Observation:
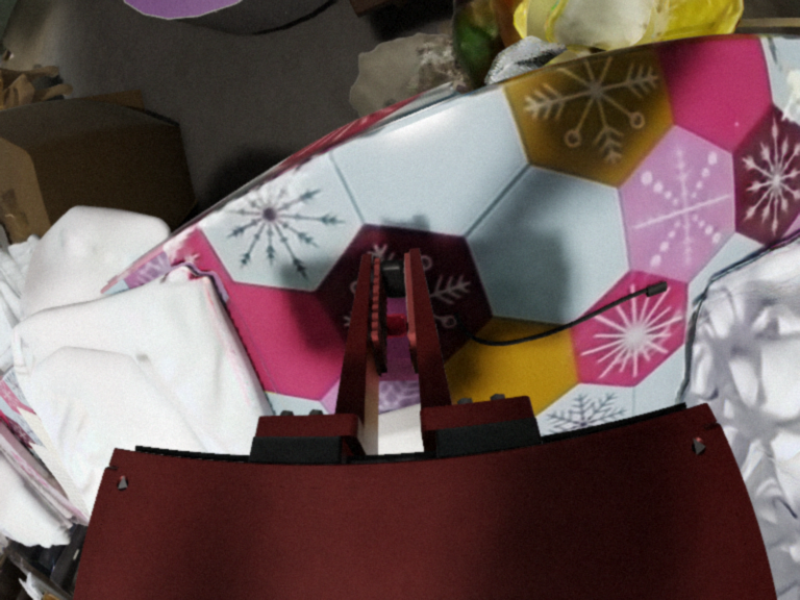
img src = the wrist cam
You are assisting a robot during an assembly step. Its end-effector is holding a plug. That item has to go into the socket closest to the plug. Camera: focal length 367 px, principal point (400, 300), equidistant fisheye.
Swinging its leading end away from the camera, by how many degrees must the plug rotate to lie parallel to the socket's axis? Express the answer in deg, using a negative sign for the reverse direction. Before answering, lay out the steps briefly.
If it were straight, the plug would be seen about 38° from end-on
It's seen about 41° from end-on
Its tail end leans 41 - 38 = 3° away from the camera, so its leading end points towards the camera
Final answer: 3

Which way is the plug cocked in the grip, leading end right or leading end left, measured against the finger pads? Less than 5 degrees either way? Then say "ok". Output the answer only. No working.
ok

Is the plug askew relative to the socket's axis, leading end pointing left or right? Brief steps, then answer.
Leading end at (397, 294)
10 mm back along its center line: (394, 279)
If it were straight, that would be at (391, 280)
The difference has a component of 3.1 px right
At about 2.47 px/mm, that's 3.1 / 2.47 = 1.3 mm
Its tail end leans asin(1.3 / 10) = 7° that way, so its leading end points left
Final answer: Left

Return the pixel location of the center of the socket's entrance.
(391, 325)

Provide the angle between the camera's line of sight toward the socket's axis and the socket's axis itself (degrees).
34 degrees

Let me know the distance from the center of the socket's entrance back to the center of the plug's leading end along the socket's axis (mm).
19.7 mm

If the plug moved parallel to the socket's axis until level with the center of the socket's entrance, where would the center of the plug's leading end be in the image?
(406, 318)

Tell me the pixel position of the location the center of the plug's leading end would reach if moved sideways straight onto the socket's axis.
(380, 302)
